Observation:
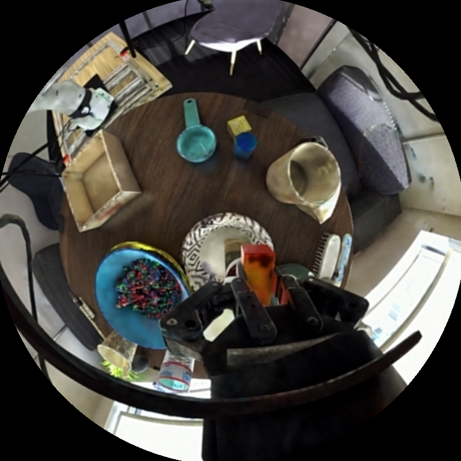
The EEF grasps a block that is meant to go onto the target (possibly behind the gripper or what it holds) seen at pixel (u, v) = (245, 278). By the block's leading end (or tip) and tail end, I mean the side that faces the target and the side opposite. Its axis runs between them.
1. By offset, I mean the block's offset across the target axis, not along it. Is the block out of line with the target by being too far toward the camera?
Yes
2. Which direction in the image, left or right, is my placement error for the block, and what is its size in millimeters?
Right, 12 mm
